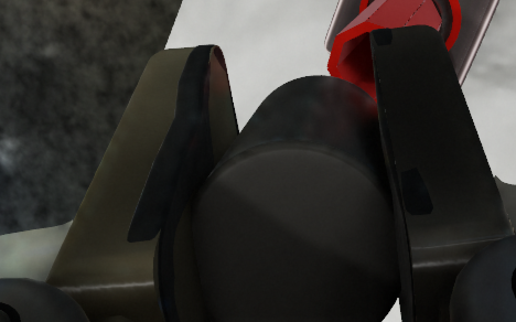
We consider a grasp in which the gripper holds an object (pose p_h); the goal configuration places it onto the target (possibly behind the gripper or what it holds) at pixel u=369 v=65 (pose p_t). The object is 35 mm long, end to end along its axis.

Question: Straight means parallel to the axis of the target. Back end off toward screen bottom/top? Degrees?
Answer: Toward screen top, 9°
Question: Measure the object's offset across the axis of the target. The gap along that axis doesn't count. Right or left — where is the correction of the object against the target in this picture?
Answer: Right
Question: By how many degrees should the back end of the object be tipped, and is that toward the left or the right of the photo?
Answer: 12°, toward the left.
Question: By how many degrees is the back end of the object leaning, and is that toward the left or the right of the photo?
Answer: 12°, toward the right.
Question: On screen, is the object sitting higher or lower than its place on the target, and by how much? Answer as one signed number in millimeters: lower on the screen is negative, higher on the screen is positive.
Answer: -3.4 mm
